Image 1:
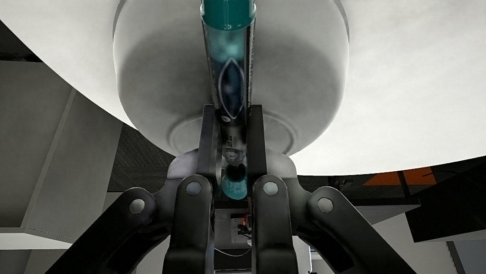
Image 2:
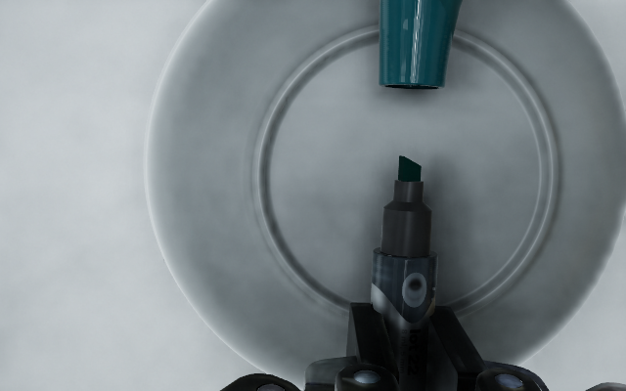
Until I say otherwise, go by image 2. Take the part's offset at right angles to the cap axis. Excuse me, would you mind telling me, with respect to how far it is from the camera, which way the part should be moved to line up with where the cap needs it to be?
Farther from the camera
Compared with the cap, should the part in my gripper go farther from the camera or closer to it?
It should go farther from the camera.
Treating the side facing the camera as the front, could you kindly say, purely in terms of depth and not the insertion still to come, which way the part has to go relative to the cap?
Toward the back
